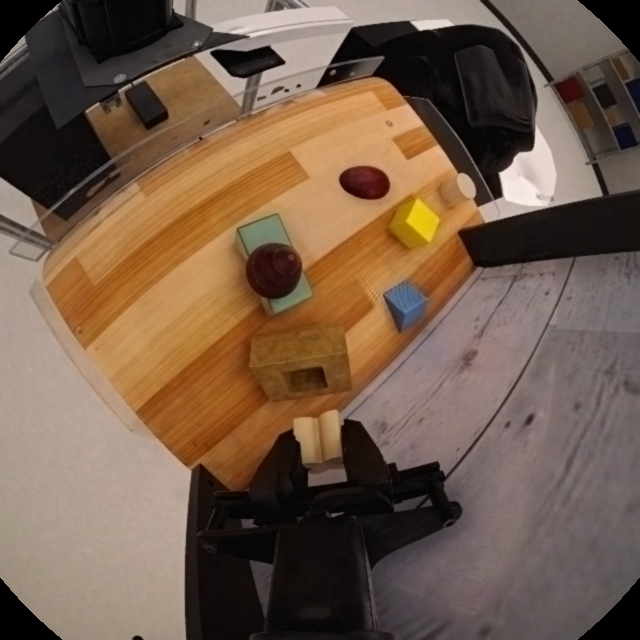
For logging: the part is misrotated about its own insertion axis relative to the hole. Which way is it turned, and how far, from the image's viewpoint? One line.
counterclockwise 9 degrees
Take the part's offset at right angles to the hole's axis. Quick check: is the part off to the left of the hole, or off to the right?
It's off to the right.
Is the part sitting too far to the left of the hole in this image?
No
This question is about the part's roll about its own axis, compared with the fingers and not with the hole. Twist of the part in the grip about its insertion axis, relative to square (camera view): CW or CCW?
CCW
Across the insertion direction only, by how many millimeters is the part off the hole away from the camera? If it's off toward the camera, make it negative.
-4.1 mm
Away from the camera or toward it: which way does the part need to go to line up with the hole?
away
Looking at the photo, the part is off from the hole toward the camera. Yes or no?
Yes
